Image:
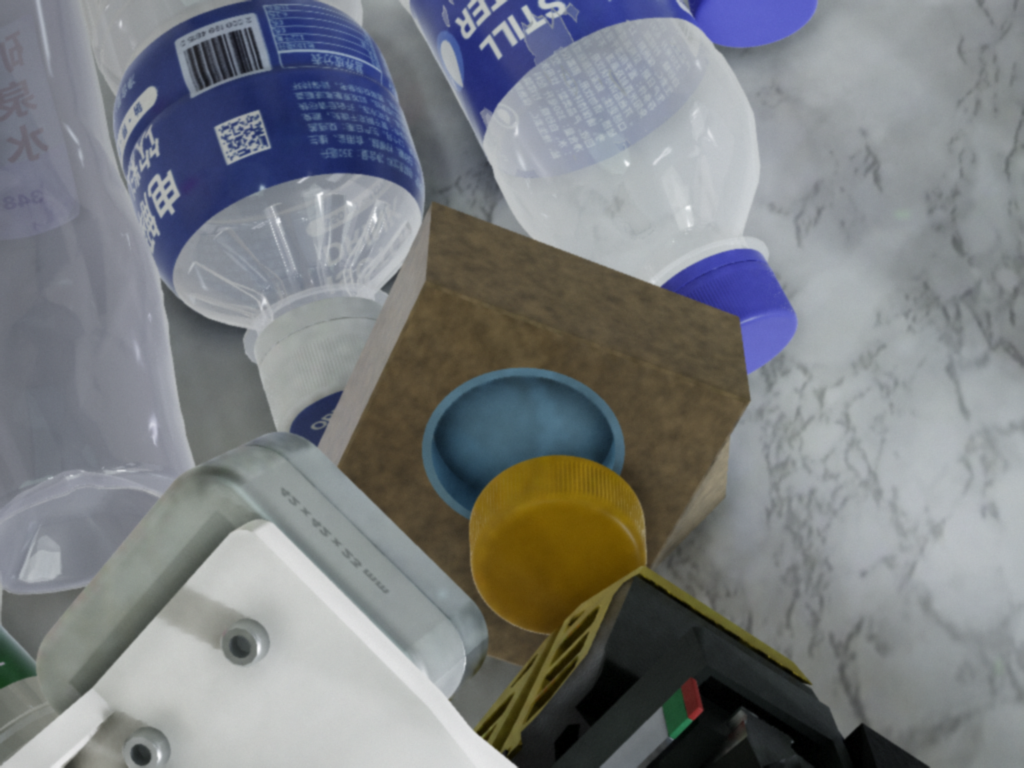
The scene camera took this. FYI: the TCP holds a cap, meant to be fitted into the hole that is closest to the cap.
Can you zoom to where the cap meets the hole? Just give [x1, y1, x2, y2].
[350, 290, 730, 670]
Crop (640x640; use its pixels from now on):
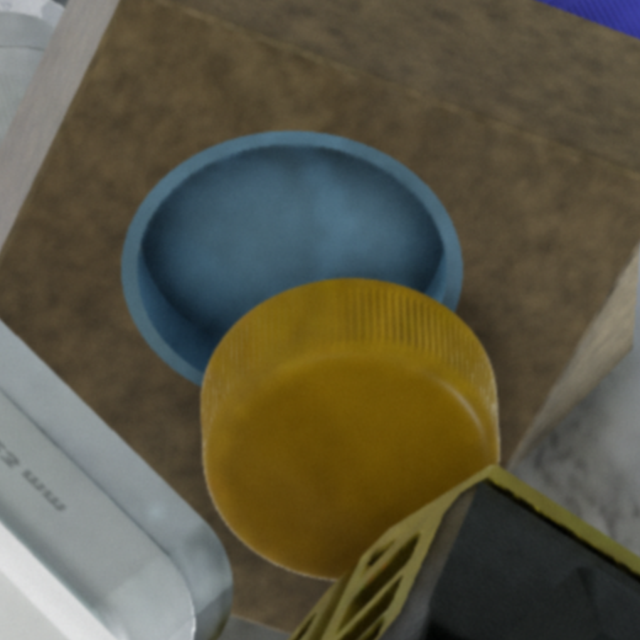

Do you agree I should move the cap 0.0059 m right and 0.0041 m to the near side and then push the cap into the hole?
No. That move goes the wrong way. Tilt the cap's back end 3.1° to the far side, pivoting on its leading end. Move the cap 0.0059 m left and 0.0041 m to the near side. Then push it straight in.
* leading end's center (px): [348, 401]
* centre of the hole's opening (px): [291, 273]
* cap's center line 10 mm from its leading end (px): [351, 458]
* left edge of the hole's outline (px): [137, 272]
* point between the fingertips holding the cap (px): [418, 563]
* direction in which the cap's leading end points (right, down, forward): [-0.01, -0.51, 0.86]
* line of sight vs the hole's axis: 35.6°
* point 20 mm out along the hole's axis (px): [290, 388]
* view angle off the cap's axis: 34.6°
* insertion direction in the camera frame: [0.01, -0.56, 0.83]
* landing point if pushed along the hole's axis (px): [347, 304]
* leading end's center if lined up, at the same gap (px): [290, 369]
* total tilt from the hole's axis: 3.4°
